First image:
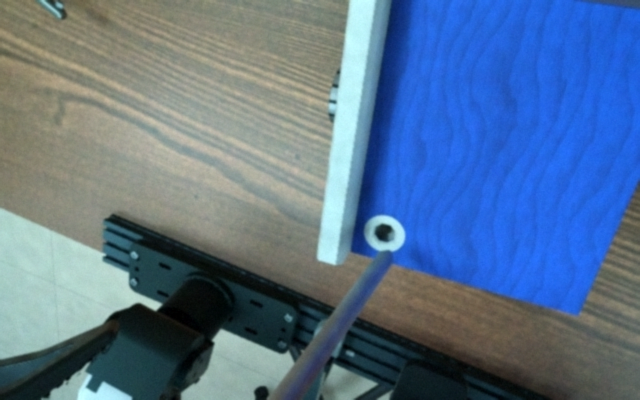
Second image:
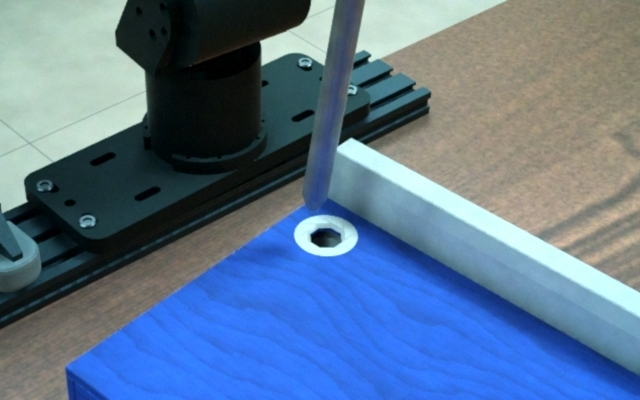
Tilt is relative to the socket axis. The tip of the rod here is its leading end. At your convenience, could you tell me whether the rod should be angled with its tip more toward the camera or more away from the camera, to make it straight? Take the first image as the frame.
Toward
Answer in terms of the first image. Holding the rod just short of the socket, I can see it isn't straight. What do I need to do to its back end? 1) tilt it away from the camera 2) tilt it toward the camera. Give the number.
1
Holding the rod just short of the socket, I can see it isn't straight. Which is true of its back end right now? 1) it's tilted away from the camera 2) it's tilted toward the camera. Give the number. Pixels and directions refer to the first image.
2
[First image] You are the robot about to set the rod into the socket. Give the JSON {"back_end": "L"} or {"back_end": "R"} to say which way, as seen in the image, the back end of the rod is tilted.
{"back_end": "L"}
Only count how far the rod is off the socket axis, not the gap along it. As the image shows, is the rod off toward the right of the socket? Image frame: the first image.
Yes
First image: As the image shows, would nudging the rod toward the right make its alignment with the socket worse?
Yes
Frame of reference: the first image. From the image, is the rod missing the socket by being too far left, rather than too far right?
No
